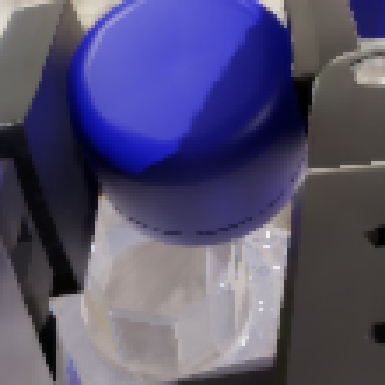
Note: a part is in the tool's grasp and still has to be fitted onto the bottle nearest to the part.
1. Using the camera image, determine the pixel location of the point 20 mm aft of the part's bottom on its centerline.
[177, 65]

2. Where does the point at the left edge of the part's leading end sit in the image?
[97, 167]

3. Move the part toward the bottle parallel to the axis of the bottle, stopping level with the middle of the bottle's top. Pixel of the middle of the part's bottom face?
[203, 177]

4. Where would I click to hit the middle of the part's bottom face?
[202, 150]

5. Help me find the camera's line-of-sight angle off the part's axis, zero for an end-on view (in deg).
32°

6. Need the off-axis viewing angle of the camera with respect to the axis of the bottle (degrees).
28°

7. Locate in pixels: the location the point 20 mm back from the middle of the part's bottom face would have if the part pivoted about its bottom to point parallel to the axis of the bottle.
[197, 58]

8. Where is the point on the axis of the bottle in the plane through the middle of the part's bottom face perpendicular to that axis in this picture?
[156, 221]

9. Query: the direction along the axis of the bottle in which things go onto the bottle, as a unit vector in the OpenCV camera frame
[-0.01, 0.57, 0.82]

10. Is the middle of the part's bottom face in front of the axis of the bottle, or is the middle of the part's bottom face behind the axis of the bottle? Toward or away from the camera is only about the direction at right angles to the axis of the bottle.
behind

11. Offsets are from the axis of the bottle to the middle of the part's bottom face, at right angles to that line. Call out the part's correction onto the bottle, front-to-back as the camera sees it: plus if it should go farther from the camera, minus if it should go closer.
-10.3 mm
